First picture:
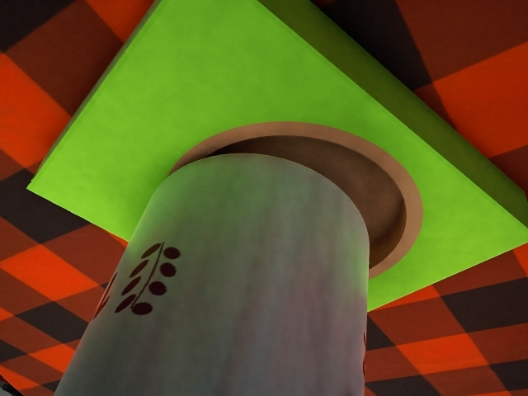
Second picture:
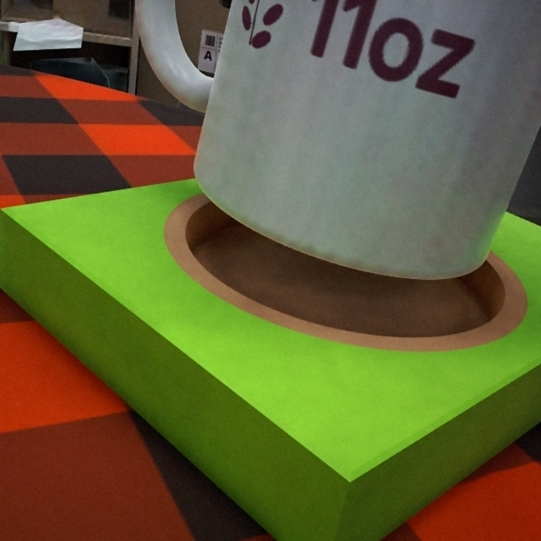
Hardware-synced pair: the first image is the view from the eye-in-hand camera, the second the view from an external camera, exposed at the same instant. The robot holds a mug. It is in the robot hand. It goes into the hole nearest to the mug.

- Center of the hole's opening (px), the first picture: (288, 222)
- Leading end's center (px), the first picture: (255, 238)
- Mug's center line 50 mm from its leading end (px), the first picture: (227, 358)
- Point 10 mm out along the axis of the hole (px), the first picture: (286, 243)
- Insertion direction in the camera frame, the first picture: [0.11, -0.73, 0.67]
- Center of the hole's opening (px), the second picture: (344, 250)
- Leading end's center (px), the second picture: (337, 212)
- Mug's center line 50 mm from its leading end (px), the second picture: (395, 29)
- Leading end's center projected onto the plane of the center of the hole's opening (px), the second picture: (332, 232)
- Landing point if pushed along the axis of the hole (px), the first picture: (257, 225)
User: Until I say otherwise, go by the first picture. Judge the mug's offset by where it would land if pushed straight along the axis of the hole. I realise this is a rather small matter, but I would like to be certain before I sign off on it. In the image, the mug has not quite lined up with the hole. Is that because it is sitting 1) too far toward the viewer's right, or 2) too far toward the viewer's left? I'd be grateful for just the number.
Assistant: 2
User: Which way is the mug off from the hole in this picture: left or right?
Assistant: left
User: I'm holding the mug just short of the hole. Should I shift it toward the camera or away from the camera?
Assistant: I should shift it toward the camera.
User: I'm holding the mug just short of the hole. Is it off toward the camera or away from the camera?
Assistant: It's off away from the camera.
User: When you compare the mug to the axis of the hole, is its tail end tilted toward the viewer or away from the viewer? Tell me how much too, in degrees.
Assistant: Toward, 5°
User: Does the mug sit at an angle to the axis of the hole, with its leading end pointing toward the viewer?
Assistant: No
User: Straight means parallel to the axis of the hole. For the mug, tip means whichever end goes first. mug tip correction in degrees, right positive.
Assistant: -3
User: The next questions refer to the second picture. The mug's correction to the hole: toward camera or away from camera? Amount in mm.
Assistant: Toward camera, 11.3 mm.
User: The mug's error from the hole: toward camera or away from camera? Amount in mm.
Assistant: Away from camera, 11.3 mm.
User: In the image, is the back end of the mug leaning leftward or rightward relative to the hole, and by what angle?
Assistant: Rightward, 5°
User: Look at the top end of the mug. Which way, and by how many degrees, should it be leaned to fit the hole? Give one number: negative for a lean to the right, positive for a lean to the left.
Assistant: +5°
